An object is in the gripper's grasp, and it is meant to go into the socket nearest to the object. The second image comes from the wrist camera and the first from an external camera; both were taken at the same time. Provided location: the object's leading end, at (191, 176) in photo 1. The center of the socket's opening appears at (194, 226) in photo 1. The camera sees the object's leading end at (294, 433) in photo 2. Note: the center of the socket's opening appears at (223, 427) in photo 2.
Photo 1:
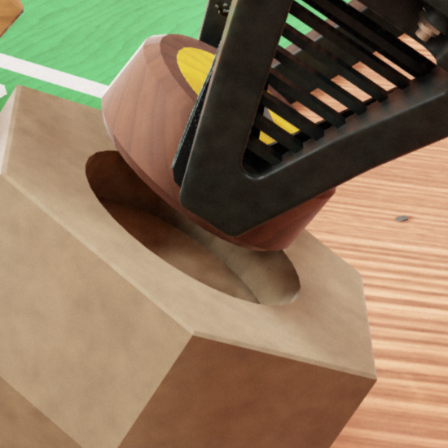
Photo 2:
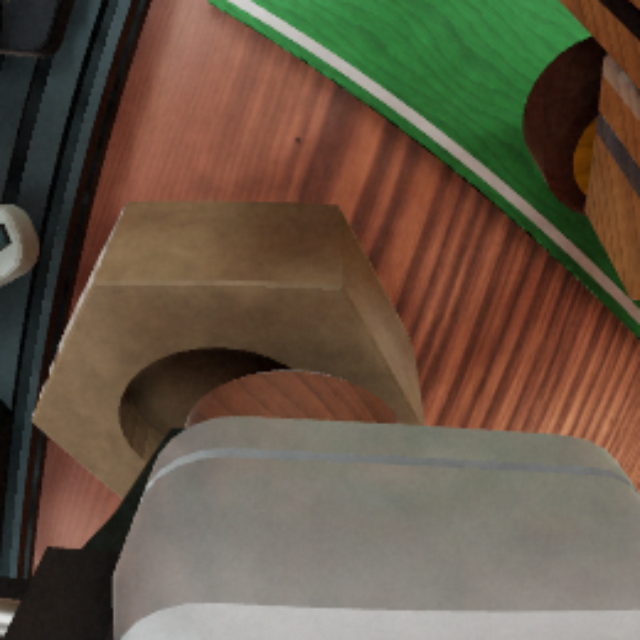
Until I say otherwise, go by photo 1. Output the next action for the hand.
Swing the object's tail end 6° left, pivoting on its leading end. Shift the object 6.3 mm right and 16.5 mm towards the camera. Then push it straight in.
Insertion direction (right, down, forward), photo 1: [-0.52, 0.79, 0.33]
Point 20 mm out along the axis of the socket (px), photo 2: (216, 493)
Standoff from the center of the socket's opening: 3.4 mm
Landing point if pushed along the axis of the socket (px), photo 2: (294, 423)
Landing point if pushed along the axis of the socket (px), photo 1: (183, 188)

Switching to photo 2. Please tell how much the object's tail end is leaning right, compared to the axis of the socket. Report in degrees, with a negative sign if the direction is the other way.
-1
